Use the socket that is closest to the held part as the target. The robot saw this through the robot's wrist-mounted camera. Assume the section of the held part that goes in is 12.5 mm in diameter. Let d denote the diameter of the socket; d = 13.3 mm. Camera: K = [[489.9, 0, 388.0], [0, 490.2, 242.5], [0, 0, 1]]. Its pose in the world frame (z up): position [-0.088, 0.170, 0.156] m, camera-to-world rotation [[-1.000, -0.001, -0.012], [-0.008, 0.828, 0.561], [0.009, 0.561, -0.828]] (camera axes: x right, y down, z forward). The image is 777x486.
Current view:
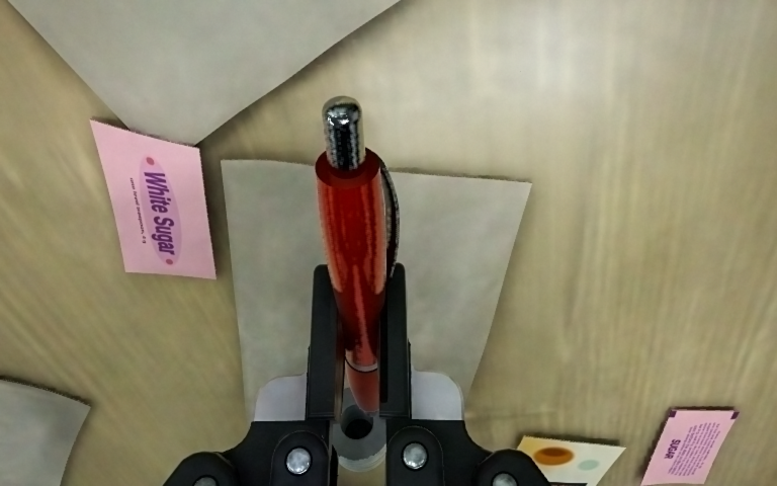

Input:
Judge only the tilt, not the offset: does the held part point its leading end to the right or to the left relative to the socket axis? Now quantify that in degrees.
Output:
1 degree right

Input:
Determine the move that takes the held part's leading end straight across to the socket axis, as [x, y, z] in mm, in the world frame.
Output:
[6.2, 0.5, 1.0]

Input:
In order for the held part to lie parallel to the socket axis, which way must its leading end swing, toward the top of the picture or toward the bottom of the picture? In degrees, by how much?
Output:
6 degrees up

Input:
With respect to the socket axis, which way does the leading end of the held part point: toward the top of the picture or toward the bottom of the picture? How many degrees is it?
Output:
6 degrees down

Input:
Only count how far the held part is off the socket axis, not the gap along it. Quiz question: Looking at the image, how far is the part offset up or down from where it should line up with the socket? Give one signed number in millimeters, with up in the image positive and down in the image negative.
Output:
+1.1 mm

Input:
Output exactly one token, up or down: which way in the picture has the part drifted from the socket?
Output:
up
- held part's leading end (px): [371, 411]
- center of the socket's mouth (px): [356, 421]
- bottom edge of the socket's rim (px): [356, 439]
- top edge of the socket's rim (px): [357, 404]
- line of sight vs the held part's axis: 18 degrees
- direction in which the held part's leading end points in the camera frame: [0.01, 0.61, 0.79]

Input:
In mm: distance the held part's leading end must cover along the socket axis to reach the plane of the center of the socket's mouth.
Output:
Can't tell exactly from nearly end-on: probably 4 to 26 mm. A look from the side would settle it.
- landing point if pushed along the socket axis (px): [372, 418]
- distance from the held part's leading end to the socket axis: 6.3 mm
